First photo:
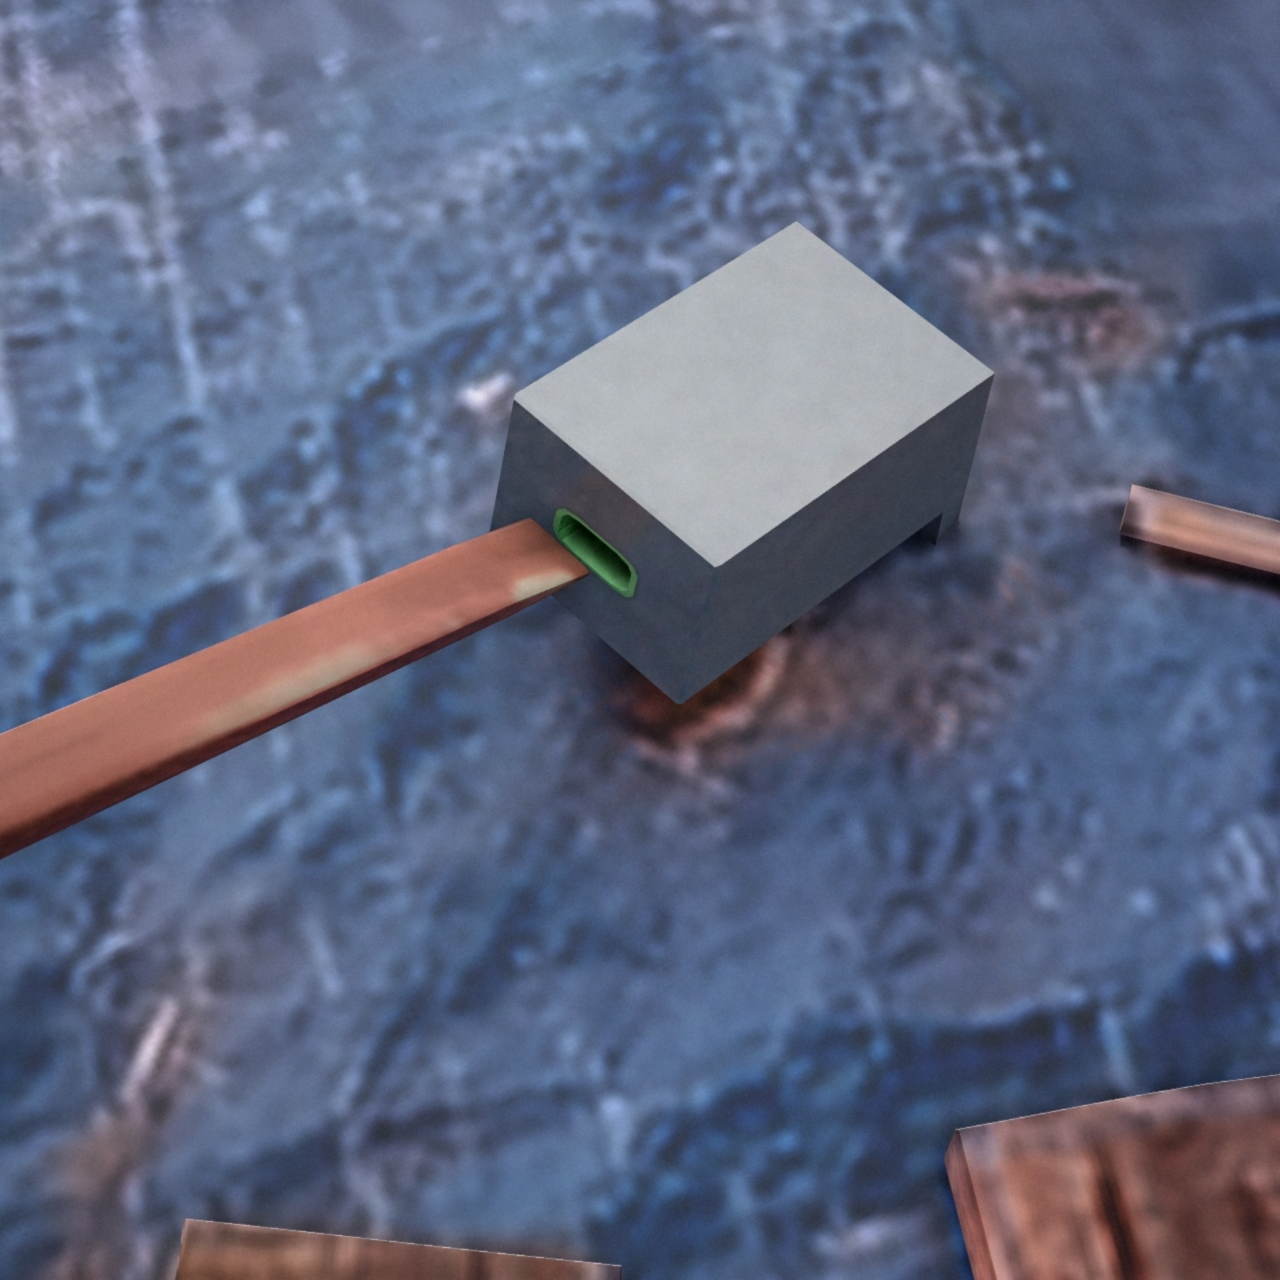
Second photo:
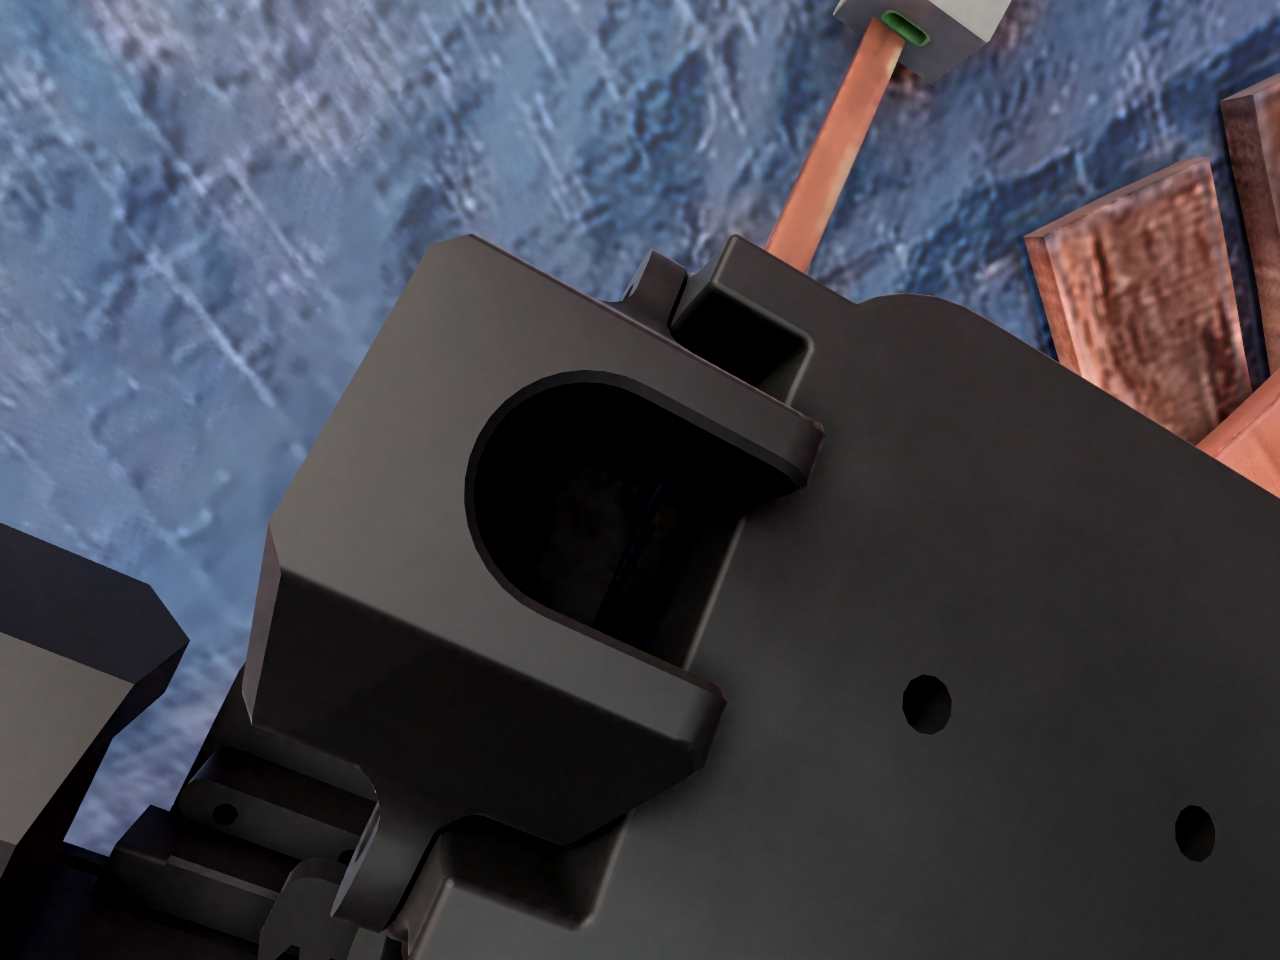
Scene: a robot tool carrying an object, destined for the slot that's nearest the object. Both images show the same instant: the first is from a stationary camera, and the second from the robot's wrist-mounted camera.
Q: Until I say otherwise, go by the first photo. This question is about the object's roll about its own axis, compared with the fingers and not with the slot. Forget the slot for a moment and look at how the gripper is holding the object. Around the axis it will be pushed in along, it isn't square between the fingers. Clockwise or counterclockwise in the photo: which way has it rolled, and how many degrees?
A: clockwise, 2.2 degrees
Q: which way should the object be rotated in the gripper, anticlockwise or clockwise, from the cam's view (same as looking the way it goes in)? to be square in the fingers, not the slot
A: anticlockwise
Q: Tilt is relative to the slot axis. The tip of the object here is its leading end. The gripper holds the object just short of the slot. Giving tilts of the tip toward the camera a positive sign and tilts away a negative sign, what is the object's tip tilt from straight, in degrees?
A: -12.5°
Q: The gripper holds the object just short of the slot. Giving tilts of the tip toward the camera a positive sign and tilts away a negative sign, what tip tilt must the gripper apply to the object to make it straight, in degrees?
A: +12.5°
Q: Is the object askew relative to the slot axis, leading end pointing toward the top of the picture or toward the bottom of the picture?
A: Down
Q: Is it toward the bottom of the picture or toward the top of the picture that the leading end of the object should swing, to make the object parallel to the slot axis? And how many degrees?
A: Up, 6.9°
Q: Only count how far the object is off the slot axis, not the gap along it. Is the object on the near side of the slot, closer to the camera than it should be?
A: No
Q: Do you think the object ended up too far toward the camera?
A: No
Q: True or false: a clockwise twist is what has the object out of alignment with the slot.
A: True
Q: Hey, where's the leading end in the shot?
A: (559, 546)
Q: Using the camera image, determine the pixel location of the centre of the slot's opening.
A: (594, 552)
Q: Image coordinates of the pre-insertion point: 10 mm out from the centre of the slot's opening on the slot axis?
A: (534, 592)
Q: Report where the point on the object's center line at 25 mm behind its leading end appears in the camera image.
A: (413, 610)
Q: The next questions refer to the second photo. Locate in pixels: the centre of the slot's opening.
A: (905, 28)
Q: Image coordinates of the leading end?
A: (889, 29)
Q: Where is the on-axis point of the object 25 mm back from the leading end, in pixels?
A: (853, 105)
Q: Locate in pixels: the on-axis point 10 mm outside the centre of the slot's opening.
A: (886, 63)
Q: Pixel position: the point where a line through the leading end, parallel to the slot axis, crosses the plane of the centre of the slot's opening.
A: (893, 21)
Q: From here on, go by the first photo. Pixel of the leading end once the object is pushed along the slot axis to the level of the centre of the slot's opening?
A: (573, 536)
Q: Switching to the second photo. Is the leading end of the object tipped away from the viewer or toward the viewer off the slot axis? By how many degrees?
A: Away, 14.0°
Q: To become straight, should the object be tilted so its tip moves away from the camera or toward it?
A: It should be tilted so its tip moves toward the camera.
